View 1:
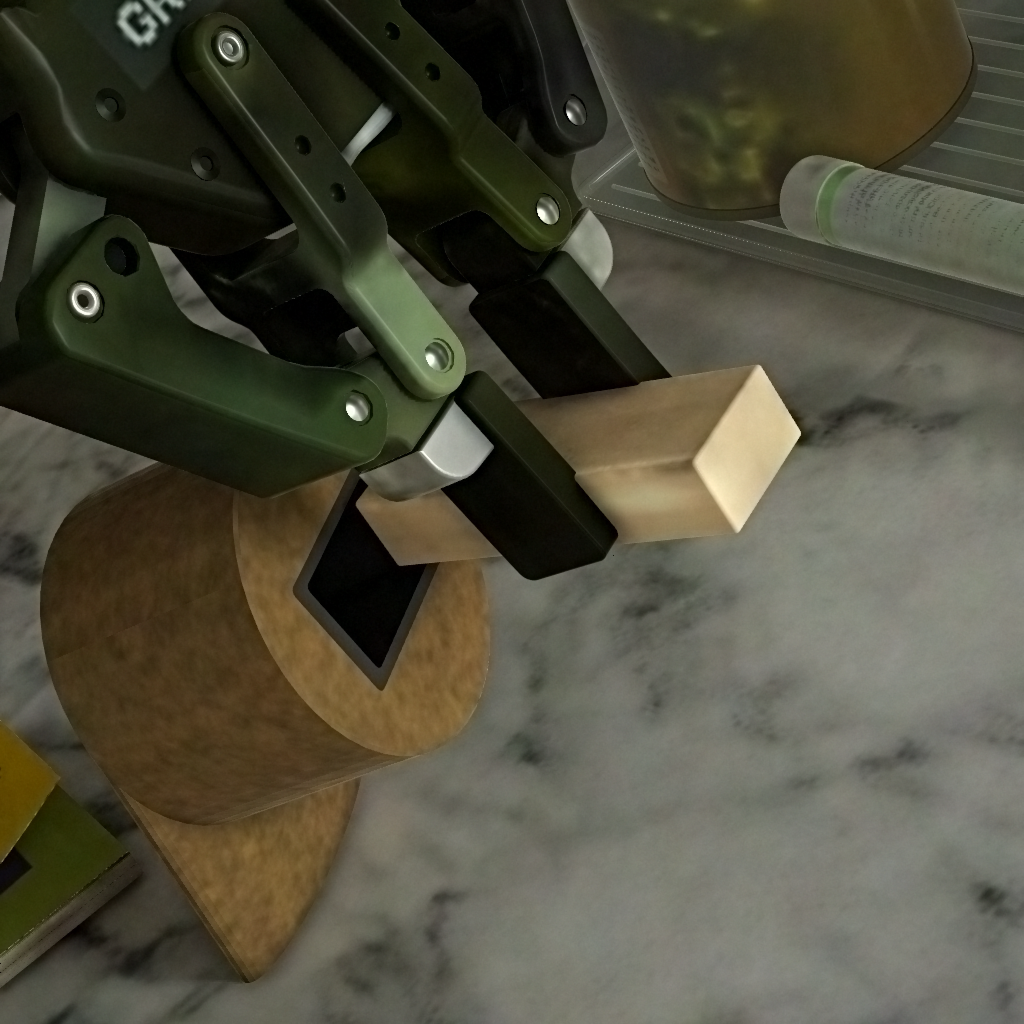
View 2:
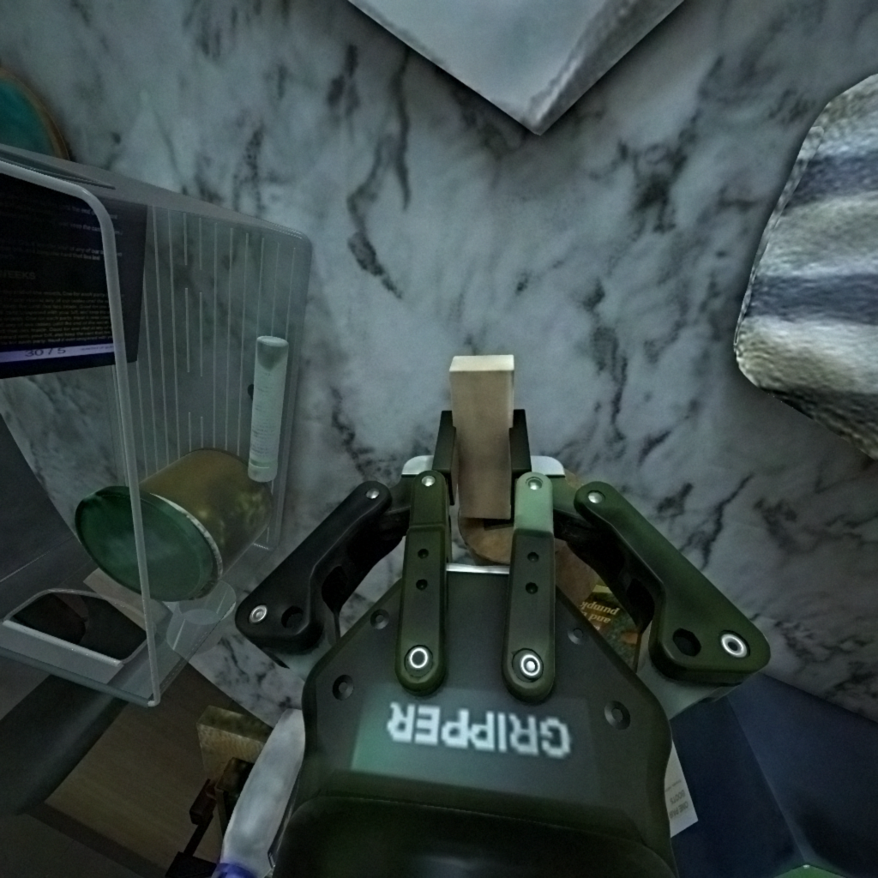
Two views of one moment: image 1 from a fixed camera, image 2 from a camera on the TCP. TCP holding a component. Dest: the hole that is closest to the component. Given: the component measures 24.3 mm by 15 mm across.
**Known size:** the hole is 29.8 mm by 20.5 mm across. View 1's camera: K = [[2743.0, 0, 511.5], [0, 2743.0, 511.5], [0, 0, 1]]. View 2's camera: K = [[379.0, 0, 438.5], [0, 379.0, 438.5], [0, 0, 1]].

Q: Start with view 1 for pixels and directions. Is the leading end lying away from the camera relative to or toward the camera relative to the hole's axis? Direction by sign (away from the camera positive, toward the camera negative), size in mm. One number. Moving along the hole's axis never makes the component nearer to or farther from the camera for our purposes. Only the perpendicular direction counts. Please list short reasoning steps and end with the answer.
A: View 1: leading end at (409, 490), hole at (370, 572)
View 2: leading end at (485, 508), hole at (519, 505)
Let g be the gap along the axis, d the offset away from view 1's camera, and s the offset downward in view 1
s ≈ -10.6 mm
In view 1 it looks 12.0 mm out along the axis: 0.79 g + 0.61 d + 0.01 s = 12.0
In view 2 it looks -16.2 mm across the axis (right is positive): -0.78 d + 0.63 s = -16.2
Solving: g = 5.9 mm, d = 12.2 mm
Answer: 12.2
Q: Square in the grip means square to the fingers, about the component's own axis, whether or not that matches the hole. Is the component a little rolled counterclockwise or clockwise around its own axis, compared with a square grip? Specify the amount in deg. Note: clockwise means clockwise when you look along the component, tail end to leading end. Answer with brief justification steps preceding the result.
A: Across its leading end, its midline runs from (387, 458) to (431, 521)
Square in the fingers, that would run from (386, 459) to (432, 520)
So it's rolled about 2° clockwise
Answer: clockwise, 2°
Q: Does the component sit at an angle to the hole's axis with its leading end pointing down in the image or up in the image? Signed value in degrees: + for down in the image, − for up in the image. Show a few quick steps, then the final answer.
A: Leading end at (409, 490)
50 mm back along its center line: (622, 463)
If it were straight, that would be at (633, 394)
The difference has a component of 59.4 px down in the image
At about 6.06 px/mm, that's 59.4 / 6.06 = 9.8 mm
Its tail end leans asin(9.8 / 50) = 11° that way, so its leading end points up in the image
Answer: -11
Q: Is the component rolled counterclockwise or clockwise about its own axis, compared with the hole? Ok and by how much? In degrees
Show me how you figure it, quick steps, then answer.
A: Across its leading end, its midline runs from (387, 458) to (431, 521)
Matched to the hole, that would run from (386, 459) to (432, 520)
So it's rolled about 2° clockwise
Answer: clockwise, 2°
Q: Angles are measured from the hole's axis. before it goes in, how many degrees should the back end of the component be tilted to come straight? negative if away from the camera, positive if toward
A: -10°
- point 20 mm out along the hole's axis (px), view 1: (456, 536)
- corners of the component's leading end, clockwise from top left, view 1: (421, 413), (464, 476), (397, 568), (352, 504)
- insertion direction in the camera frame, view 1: [-0.76, 0.31, 0.56]
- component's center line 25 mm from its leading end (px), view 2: (484, 468)
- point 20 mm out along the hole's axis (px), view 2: (510, 477)
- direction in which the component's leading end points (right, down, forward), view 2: [0.08, 0.84, 0.54]
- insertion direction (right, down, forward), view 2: [0.34, 0.76, 0.56]
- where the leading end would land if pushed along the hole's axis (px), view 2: (488, 515)
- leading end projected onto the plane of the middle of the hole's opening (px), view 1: (385, 500)
